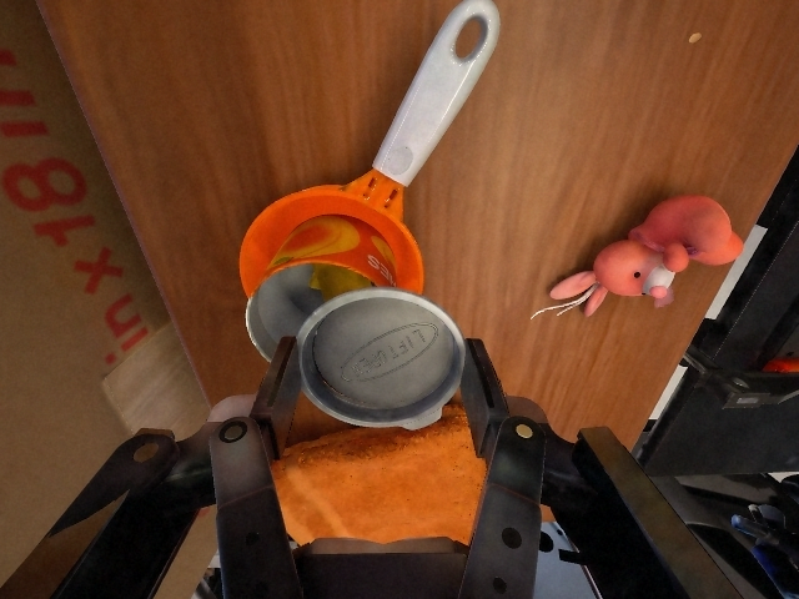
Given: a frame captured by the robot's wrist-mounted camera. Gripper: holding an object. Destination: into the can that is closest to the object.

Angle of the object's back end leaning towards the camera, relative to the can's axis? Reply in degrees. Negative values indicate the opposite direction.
4
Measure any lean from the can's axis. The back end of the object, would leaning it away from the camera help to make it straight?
Yes
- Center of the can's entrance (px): (323, 328)
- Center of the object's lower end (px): (381, 351)
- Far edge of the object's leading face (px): (371, 406)
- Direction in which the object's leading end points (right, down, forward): [-0.04, -0.47, 0.88]
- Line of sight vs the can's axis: 38°
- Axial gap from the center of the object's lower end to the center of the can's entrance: 11 mm
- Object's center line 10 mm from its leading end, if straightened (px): (381, 369)
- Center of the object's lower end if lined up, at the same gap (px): (319, 346)
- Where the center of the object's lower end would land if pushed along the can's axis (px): (381, 334)
